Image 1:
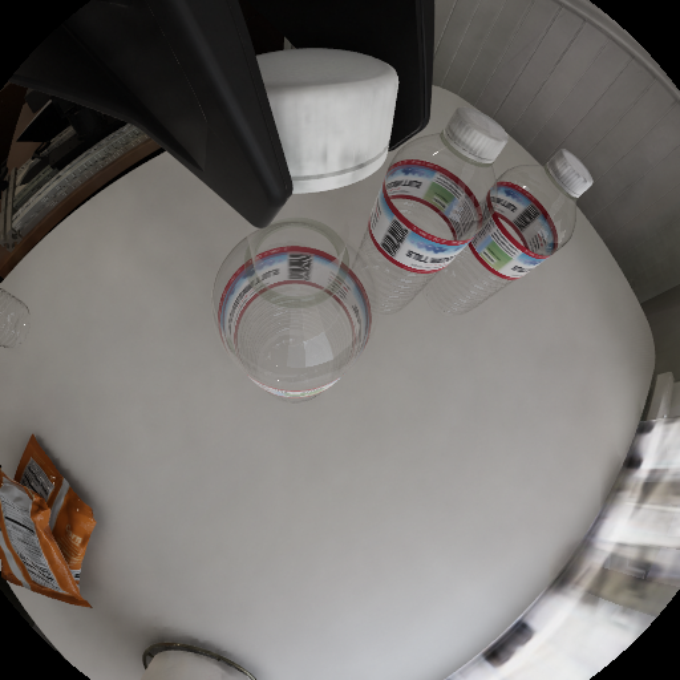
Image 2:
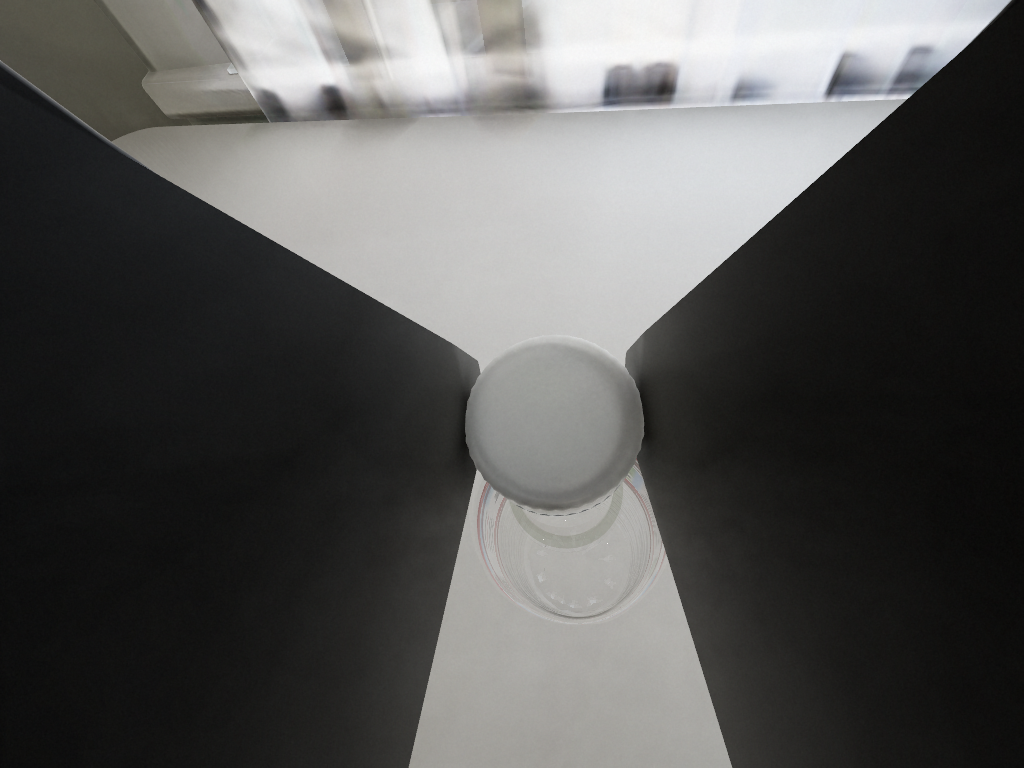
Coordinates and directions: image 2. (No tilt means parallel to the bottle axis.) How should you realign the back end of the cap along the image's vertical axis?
Tilt it up

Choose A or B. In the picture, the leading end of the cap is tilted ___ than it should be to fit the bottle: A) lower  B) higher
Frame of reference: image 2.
B
